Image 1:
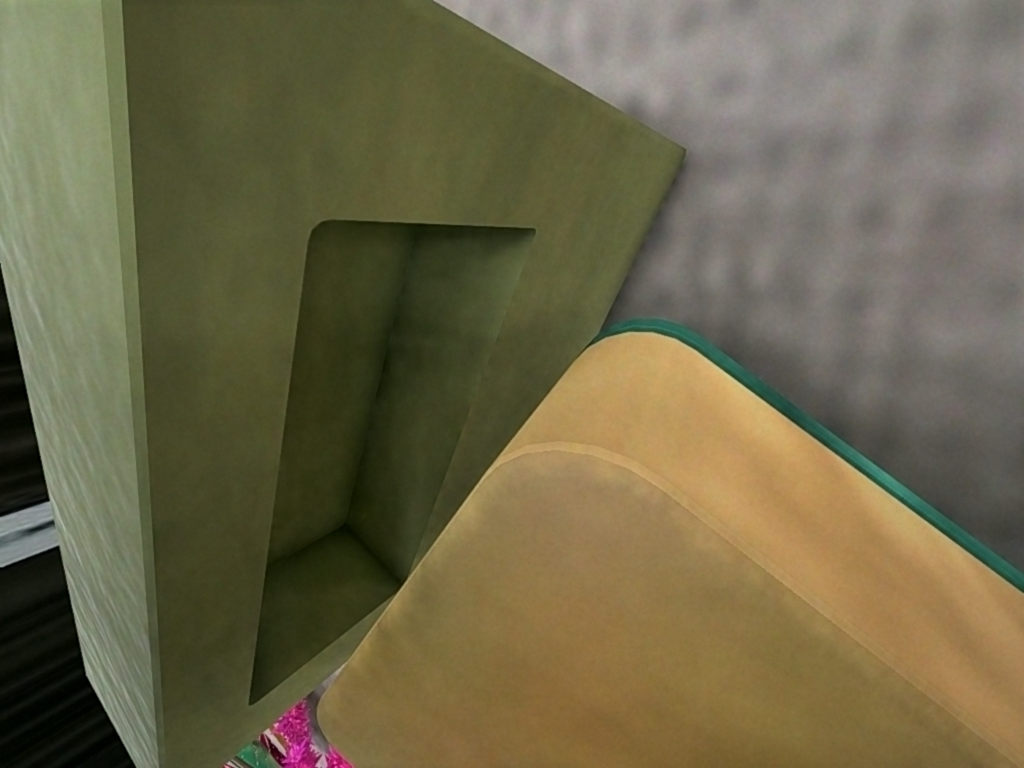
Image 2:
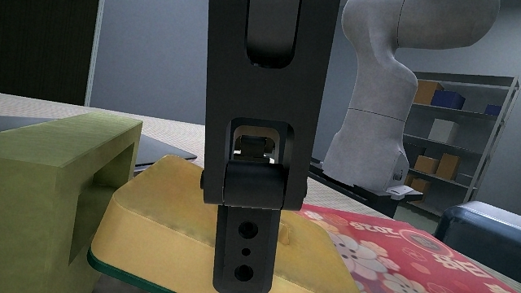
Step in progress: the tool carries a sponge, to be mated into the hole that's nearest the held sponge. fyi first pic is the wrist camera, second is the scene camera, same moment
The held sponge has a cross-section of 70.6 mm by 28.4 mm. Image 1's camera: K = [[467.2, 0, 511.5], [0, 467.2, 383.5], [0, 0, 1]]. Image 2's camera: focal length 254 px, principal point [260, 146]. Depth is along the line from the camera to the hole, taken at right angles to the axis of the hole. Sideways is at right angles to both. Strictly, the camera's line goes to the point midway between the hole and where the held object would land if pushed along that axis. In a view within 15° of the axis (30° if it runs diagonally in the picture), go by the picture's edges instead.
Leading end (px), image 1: [442, 536]
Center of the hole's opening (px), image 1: [379, 490]
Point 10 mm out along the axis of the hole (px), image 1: [431, 539]
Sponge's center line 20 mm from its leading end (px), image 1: [569, 639]
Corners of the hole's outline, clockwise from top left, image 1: [310, 218], [537, 228], [404, 586], [247, 709]
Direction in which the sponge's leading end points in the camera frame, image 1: [-0.79, -0.60, 0.09]
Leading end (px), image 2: [134, 192]
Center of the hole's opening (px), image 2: [110, 187]
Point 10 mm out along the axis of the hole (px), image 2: [133, 190]
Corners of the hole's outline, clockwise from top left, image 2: [80, 185], [135, 141], [126, 188], [67, 267]
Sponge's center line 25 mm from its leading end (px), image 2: [182, 214]
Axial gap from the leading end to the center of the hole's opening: 10.7 mm
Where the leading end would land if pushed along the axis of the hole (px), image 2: [110, 188]
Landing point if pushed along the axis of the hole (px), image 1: [386, 484]

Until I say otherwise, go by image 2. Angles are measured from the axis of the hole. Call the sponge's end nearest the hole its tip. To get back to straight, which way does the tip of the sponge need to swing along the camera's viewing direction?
Toward the camera

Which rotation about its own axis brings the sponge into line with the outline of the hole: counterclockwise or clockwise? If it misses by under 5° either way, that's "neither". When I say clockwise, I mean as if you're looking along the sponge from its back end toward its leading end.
neither

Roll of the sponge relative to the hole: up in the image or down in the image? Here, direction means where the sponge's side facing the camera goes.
Down

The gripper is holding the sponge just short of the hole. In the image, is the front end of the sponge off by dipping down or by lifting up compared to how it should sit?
up

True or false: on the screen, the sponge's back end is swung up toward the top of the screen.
False

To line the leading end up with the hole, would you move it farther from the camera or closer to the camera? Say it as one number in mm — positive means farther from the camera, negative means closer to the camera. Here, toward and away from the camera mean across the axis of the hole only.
-0.9

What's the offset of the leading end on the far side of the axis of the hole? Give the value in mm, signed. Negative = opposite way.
0.9

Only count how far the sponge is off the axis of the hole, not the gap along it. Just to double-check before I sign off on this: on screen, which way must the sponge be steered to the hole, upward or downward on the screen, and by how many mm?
Upward, 0.7 mm

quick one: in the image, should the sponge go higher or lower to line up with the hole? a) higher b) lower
a
